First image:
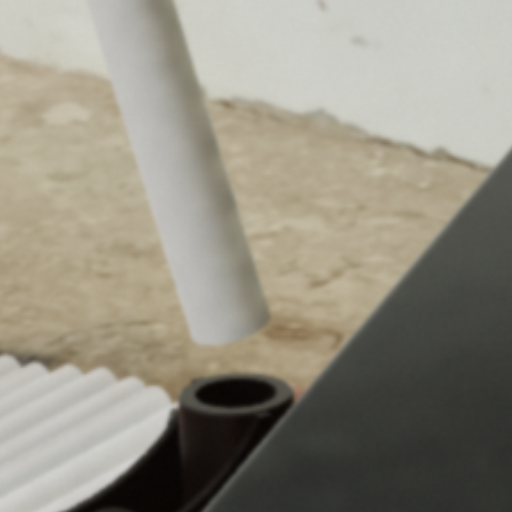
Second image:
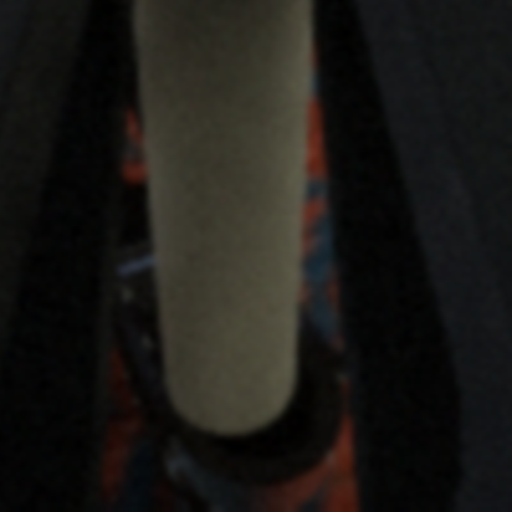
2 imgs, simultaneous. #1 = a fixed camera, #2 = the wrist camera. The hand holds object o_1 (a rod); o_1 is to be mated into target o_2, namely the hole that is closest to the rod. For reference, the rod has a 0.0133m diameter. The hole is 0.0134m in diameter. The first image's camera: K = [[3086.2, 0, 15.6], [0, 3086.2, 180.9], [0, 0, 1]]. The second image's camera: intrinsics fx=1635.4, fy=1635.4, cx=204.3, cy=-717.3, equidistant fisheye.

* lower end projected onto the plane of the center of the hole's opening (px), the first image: (236, 400)
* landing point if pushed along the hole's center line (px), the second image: (231, 401)
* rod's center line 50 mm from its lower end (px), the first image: (144, 46)
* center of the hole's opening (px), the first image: (236, 393)
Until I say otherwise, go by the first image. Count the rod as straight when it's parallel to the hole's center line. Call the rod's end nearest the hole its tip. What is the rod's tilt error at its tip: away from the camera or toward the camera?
The tip is off by 2° away from the camera.
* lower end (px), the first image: (231, 326)
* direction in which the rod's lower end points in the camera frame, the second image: [0.02, 0.89, 0.45]
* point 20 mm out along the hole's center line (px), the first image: (228, 280)
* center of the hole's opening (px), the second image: (259, 405)
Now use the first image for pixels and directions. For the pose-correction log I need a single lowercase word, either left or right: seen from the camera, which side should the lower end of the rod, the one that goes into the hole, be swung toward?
left
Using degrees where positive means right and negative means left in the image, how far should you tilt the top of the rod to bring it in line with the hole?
13°
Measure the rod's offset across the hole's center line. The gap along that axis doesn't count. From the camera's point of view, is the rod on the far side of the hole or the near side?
The near side
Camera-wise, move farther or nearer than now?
Farther
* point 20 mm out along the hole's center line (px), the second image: (261, 370)
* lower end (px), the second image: (230, 379)
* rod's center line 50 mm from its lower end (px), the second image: (225, 135)
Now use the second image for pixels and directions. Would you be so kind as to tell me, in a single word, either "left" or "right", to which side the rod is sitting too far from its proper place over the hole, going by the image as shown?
left
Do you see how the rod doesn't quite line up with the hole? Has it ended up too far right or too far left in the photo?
It's ended up too far left.
